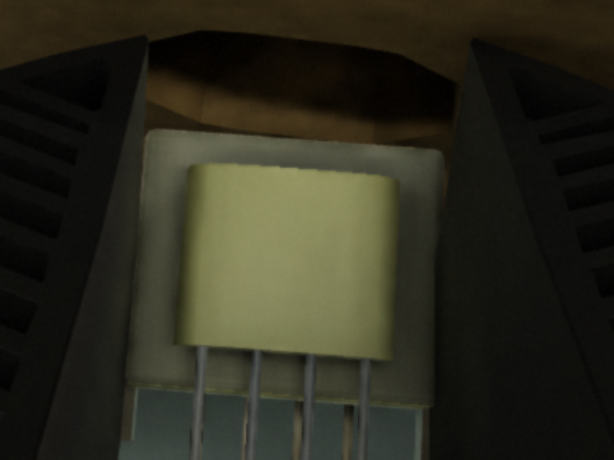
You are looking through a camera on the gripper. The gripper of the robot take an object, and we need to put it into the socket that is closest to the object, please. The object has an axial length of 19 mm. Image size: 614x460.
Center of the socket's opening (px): (292, 91)
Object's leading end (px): (293, 146)
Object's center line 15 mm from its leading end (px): (277, 405)
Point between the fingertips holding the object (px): (287, 254)
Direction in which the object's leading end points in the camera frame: [0.07, -0.95, 0.30]
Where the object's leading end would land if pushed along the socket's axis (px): (299, 92)
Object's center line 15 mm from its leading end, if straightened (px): (265, 400)
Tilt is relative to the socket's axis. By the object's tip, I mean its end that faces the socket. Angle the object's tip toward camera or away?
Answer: away
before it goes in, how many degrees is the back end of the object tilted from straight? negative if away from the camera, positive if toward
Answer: -9°
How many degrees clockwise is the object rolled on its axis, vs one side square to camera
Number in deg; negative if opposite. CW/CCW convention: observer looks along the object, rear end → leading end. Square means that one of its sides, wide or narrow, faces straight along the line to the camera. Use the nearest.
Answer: 2
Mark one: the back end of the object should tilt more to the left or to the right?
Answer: left
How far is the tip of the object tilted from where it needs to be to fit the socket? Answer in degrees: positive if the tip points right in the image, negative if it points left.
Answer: -3°
